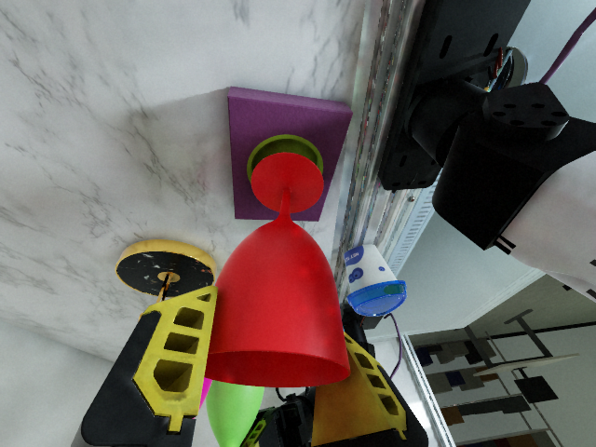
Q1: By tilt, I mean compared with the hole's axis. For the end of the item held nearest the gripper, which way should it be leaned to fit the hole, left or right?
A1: right
